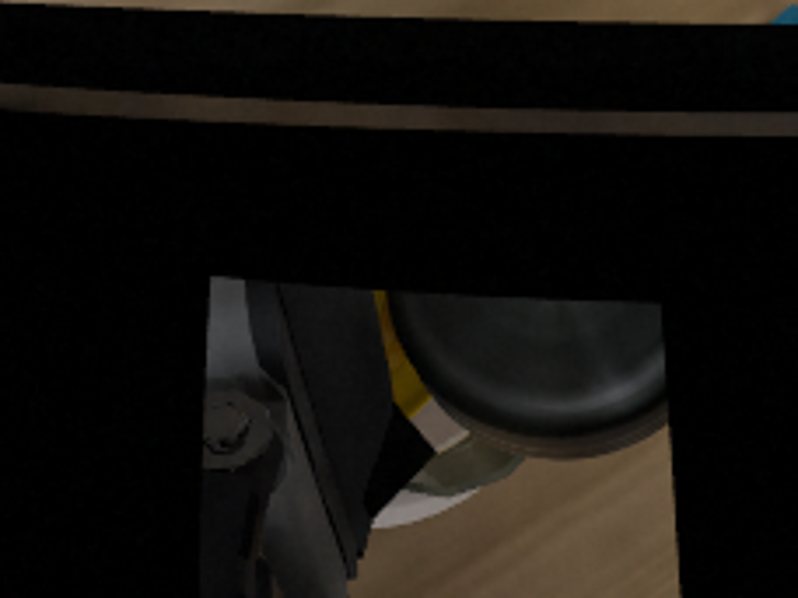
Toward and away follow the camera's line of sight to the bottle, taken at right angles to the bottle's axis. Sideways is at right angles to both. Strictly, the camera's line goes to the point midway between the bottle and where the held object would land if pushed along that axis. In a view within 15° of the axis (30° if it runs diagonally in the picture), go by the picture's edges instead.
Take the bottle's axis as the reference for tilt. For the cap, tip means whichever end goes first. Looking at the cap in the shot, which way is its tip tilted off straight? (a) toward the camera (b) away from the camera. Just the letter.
b

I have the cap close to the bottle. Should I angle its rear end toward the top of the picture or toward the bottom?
Bottom

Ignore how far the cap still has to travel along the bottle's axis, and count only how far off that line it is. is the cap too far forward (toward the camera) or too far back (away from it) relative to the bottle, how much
too far back, 5.7 mm

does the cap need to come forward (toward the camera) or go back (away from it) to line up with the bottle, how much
forward, 5.7 mm

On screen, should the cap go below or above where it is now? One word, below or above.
below

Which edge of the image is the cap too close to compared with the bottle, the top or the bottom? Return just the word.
top
